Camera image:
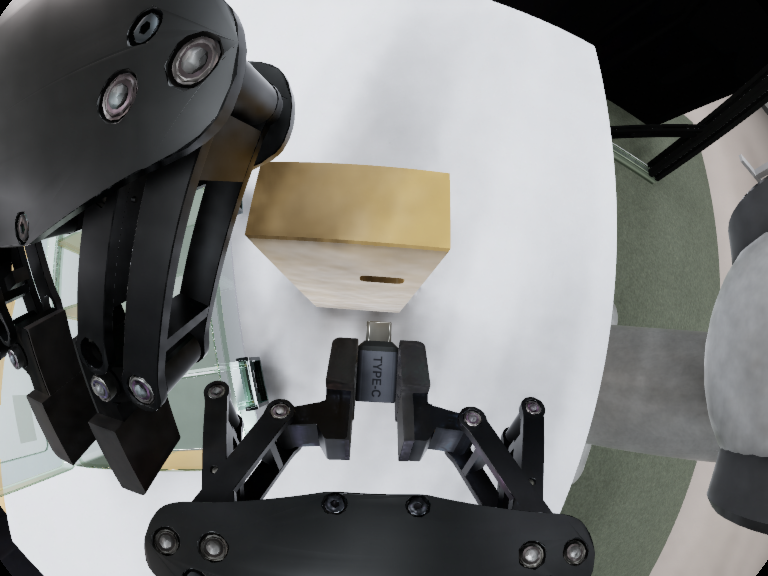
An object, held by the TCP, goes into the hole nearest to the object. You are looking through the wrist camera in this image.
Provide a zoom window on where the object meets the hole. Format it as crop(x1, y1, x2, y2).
crop(310, 230, 500, 420)
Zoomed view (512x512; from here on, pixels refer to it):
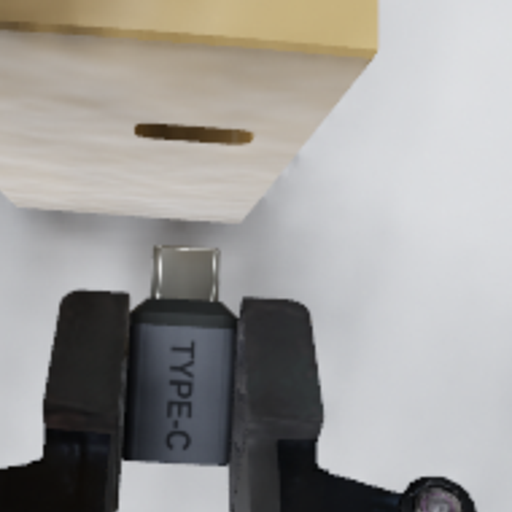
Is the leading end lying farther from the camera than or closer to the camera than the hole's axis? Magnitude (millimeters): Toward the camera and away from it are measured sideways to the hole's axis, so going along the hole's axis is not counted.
farther, 2.2 mm
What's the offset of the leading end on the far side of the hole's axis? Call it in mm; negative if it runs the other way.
+2.2
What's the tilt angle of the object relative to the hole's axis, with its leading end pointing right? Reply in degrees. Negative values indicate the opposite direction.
-1
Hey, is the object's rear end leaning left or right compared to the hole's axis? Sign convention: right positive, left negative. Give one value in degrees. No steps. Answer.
+1
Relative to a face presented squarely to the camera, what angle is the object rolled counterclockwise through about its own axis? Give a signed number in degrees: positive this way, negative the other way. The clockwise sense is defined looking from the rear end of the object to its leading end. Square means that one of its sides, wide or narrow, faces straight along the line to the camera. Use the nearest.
-2
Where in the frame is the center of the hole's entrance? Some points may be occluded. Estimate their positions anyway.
(193, 134)
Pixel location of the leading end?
(187, 247)
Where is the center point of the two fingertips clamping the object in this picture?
(180, 352)
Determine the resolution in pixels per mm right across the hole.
8.2
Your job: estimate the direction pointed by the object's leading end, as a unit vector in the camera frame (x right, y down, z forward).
[0.05, -0.97, 0.25]
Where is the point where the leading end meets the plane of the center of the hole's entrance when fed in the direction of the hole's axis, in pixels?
(194, 138)
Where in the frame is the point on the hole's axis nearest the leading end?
(186, 245)
